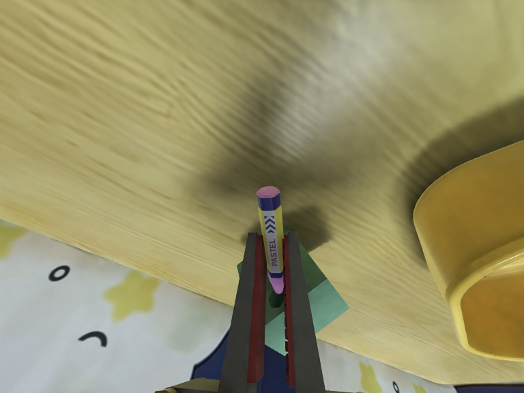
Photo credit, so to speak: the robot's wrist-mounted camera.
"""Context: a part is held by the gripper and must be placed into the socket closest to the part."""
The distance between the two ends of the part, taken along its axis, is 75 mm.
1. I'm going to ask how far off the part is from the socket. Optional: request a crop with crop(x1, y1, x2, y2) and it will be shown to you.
crop(220, 230, 320, 330)
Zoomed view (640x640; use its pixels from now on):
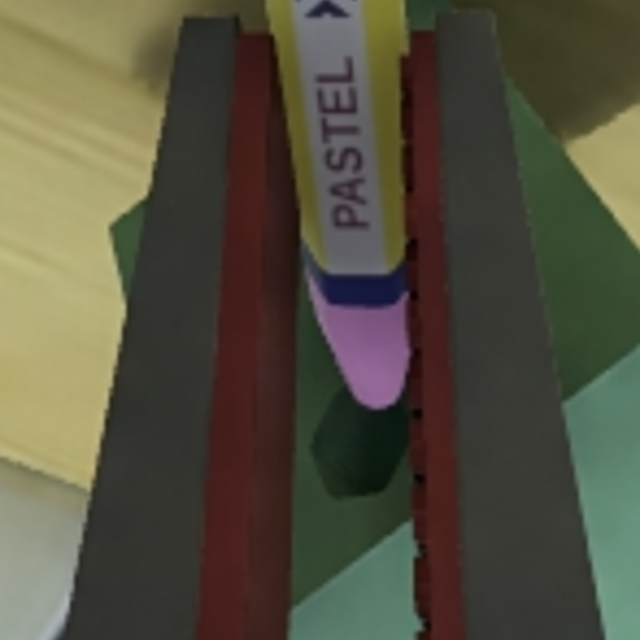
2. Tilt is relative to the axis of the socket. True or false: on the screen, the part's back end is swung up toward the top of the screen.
True
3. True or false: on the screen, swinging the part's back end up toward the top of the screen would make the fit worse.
True
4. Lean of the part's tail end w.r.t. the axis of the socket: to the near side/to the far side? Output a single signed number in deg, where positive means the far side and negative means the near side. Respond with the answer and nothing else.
-14
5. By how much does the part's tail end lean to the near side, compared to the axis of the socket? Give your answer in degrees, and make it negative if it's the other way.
14
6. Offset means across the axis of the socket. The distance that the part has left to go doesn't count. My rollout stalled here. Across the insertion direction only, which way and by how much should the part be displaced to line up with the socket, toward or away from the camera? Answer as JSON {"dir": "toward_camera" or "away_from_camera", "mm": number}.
{"dir": "away_from_camera", "mm": 0.8}
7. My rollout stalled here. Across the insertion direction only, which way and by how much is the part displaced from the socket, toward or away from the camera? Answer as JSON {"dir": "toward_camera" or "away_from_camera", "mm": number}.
{"dir": "toward_camera", "mm": 0.8}
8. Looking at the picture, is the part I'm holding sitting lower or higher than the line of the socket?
higher
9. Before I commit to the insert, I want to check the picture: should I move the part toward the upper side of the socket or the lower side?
Move it toward the lower side in the picture.
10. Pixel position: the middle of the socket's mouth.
(360, 438)
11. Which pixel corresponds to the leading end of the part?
(377, 387)
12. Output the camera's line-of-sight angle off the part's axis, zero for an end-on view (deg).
34
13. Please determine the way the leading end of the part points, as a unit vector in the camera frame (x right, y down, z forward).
[0.11, 0.88, 0.47]
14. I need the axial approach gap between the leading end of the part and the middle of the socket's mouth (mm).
3.3
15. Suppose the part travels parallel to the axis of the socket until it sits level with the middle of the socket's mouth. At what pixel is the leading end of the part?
(392, 401)
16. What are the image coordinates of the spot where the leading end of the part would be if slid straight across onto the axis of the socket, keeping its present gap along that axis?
(344, 424)
